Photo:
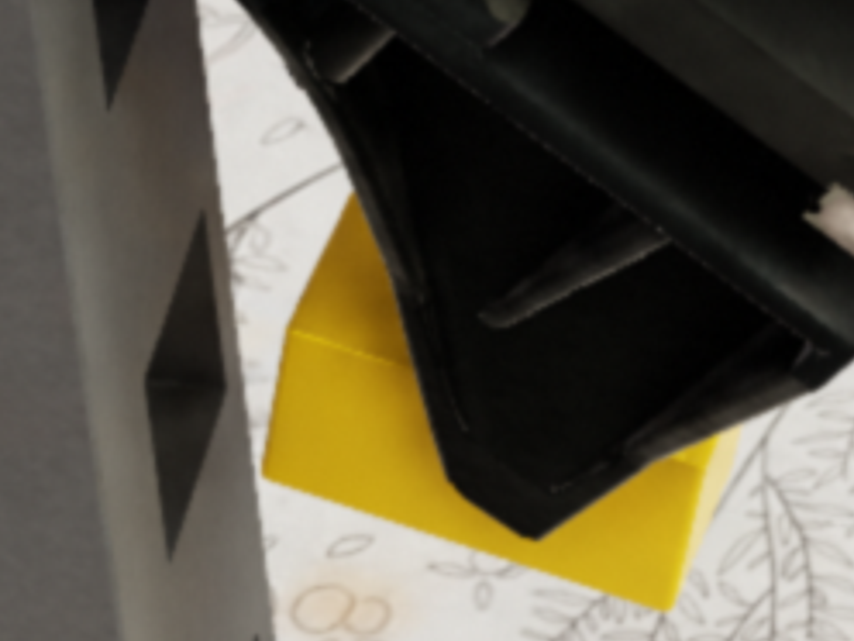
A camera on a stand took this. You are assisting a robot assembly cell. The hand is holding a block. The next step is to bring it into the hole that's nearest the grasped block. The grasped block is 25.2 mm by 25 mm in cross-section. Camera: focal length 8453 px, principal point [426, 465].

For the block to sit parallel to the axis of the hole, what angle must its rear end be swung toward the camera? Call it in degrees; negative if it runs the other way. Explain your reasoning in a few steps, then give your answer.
If it were straight, the block would be seen about 77° from end-on
It's seen about 82° from end-on
Its rear end leans 82 - 77 = 5° away from the camera, so its leading end points toward the camera
Answer: 5
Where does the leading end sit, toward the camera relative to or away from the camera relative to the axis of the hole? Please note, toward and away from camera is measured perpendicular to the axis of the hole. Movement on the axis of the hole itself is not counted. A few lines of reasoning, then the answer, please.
Leading end at [304, 331], hole at [186, 385]
Gap along the axis ≈ 12.4 mm
Pushed straight in, it lands at [198, 320]
Its miss has a component of 6.2 px away from the camera
Scale that way ≈ 2.03 px/mm
Offset = 6.2 / 2.03 = 3.1 mm
Answer: Away
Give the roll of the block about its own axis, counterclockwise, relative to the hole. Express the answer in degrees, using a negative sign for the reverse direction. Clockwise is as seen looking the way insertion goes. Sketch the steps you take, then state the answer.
Across its leading end, its midline runs from [270, 404] to [339, 259]
Matched to the hole, that would run from [269, 404] to [339, 258]
So it's rolled about 1° clockwise
Answer: -1
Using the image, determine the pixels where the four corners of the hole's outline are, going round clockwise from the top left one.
[203, 204], [227, 390], [168, 566], [143, 380]
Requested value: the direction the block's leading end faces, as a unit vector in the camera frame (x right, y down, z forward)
[-0.94, -0.31, 0.12]
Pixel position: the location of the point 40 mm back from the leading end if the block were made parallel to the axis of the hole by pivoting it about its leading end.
[650, 364]
